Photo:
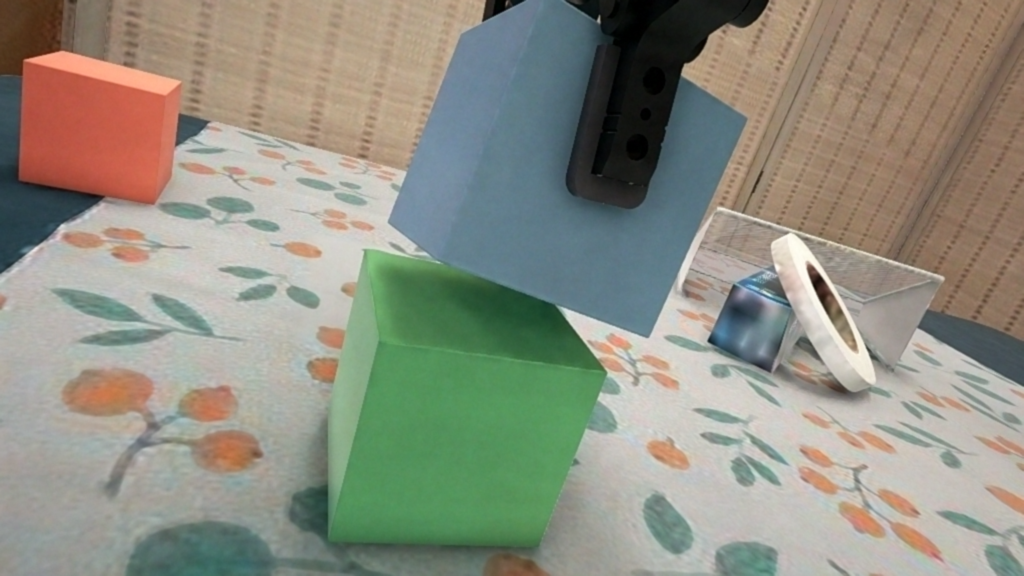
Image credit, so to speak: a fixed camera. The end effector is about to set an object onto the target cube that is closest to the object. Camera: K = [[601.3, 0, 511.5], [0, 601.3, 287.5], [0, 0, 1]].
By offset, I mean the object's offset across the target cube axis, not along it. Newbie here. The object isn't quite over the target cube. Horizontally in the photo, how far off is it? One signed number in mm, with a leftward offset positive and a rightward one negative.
-7.0 mm

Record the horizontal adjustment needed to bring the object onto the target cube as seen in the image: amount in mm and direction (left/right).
7.0 mm left

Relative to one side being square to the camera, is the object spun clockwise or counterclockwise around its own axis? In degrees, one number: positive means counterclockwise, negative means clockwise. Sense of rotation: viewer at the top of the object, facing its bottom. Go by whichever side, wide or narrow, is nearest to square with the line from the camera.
24.6

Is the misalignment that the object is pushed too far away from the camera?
No

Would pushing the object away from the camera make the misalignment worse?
No

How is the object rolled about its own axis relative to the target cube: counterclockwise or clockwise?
counterclockwise

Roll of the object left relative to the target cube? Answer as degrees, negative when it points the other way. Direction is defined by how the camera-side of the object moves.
-2.3

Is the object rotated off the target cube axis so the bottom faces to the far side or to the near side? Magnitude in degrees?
13.5° to the near side

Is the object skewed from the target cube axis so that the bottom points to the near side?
yes

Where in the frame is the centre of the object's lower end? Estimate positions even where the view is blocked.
[507, 276]

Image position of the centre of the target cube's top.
[476, 304]

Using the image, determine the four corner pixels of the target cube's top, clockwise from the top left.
[364, 247], [539, 281], [610, 372], [377, 338]

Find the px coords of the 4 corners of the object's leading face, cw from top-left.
[386, 222], [550, 285], [649, 339], [436, 261]

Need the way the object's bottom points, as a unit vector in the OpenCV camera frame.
[-0.38, 0.92, 0.09]

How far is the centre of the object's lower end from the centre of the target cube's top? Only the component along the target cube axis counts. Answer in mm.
13.3 mm

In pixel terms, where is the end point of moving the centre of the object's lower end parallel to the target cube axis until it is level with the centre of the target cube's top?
[495, 312]

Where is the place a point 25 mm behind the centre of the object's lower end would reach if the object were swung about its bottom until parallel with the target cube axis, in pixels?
[530, 203]
